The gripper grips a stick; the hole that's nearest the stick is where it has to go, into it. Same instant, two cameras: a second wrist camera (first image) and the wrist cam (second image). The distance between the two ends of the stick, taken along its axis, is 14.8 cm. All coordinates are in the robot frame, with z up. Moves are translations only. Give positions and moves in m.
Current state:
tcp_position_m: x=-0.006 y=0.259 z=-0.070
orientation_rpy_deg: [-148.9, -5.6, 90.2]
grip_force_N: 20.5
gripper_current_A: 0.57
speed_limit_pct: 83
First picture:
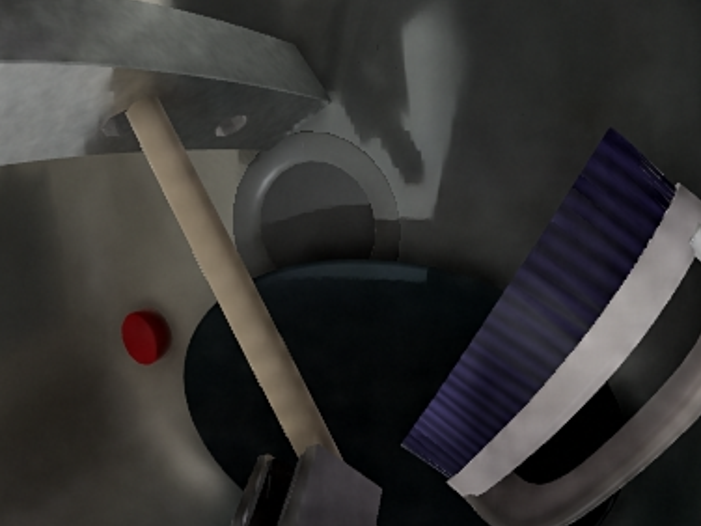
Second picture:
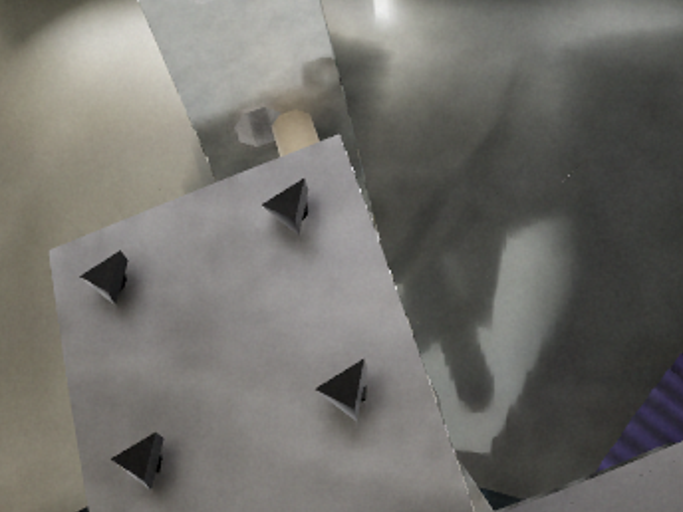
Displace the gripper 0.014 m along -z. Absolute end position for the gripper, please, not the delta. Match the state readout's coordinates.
x=-0.006 y=0.259 z=-0.084
